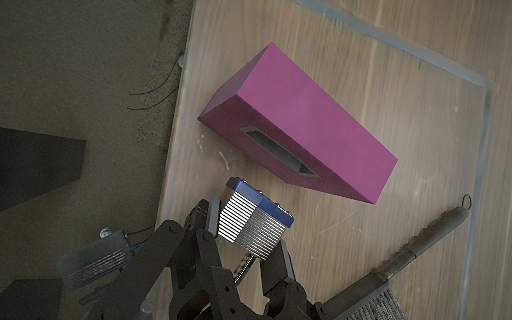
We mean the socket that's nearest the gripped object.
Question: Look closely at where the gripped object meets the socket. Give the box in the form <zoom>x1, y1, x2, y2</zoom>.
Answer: <zoom>180, 100, 400, 320</zoom>
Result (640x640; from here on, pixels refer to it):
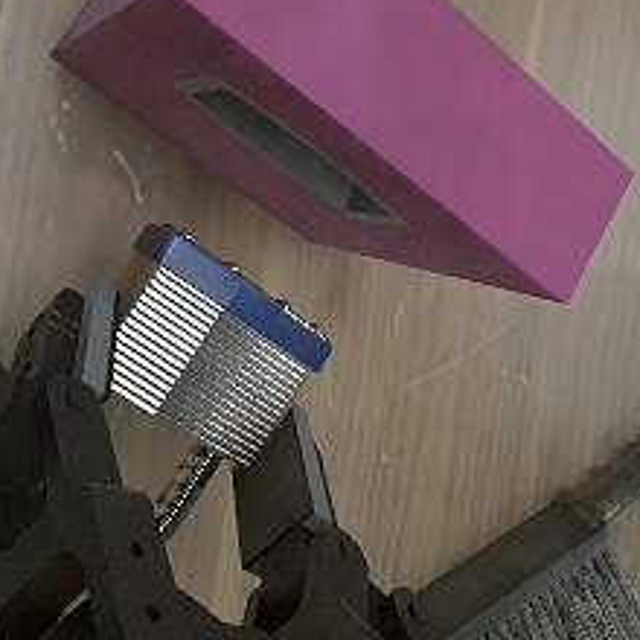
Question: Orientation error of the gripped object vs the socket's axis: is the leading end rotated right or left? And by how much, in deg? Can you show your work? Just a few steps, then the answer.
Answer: Leading end at (246, 275)
50 mm back along its center line: (129, 454)
If it were straight, that would be at (136, 459)
The difference has a component of 7.8 px left
At about 4.3 px/mm, that's 7.8 / 4.3 = 1.8 mm
Its back end leans asin(1.8 / 50) = 2° that way, so its leading end points right
Final answer: right, 2 degrees
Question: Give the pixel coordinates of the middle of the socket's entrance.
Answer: (291, 155)
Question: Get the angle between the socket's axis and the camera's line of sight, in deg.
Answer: 76 degrees
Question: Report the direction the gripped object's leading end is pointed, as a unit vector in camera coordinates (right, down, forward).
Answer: [0.55, -0.82, 0.16]
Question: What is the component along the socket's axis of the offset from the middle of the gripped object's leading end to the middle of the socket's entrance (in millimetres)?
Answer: 31.7 mm
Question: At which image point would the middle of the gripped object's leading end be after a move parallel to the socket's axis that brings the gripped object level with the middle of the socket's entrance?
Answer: (311, 167)
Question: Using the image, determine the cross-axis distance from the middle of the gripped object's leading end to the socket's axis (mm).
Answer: 6.0 mm
